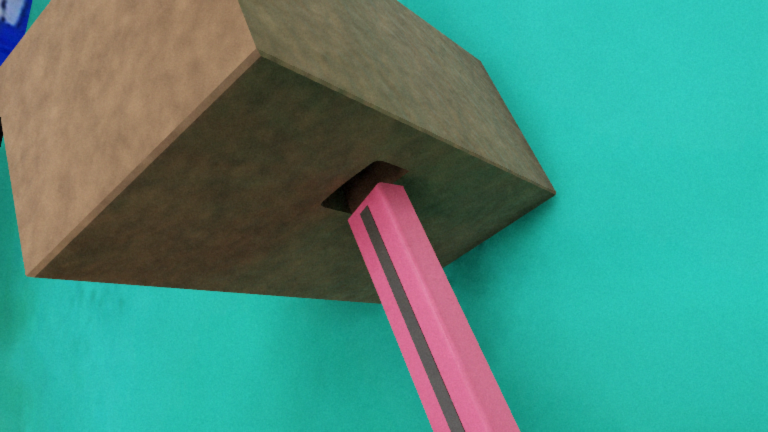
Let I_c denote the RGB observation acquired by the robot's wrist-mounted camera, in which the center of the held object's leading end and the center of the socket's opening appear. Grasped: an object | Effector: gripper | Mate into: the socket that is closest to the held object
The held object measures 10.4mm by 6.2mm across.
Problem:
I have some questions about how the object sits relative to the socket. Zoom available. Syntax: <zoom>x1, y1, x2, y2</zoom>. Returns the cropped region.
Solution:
<zoom>220, 90, 520, 390</zoom>
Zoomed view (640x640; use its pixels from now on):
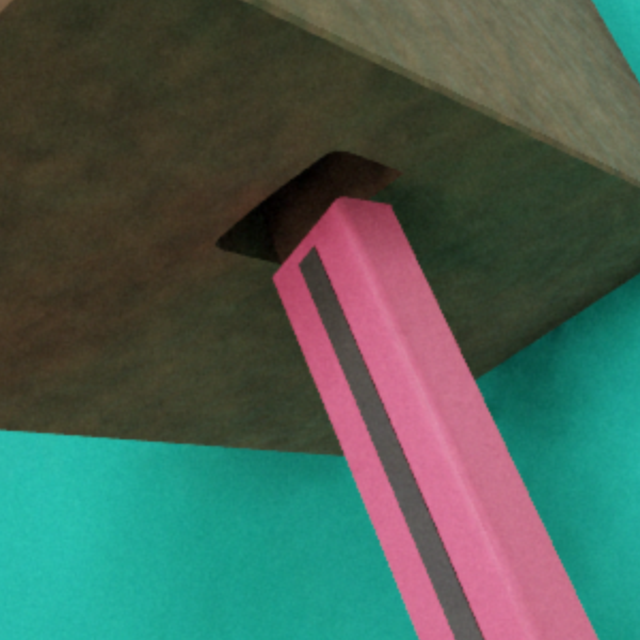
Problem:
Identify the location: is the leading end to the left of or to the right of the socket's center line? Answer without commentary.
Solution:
right
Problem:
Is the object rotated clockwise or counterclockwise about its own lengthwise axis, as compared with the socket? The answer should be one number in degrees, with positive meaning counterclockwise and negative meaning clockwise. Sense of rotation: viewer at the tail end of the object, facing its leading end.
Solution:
+13.5
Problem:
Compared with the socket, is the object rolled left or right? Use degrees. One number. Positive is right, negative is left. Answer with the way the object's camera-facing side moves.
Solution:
-13.5
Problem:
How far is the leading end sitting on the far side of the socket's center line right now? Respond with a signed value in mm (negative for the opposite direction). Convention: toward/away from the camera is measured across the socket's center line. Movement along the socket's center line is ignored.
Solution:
+2
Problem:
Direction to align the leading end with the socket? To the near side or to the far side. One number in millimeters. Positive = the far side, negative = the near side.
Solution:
-2
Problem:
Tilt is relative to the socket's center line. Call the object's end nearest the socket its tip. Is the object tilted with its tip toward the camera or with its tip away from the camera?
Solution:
It's tilted 7.7° with its tip away from the camera.
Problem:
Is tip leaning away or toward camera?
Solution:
away
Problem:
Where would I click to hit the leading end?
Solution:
(328, 240)
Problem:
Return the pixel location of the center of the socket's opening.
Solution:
(306, 209)
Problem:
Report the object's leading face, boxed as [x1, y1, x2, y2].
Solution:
[267, 195, 390, 283]
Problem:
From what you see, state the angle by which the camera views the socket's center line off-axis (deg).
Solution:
62.4°
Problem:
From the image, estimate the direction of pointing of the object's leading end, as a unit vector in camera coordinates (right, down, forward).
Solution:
[-0.34, -0.77, 0.54]
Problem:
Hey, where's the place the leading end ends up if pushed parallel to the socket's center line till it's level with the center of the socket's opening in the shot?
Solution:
(316, 213)
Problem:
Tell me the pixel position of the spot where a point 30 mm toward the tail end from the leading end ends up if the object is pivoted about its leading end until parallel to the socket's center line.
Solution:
(472, 574)
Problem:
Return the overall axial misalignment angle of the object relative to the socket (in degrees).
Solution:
7.7°
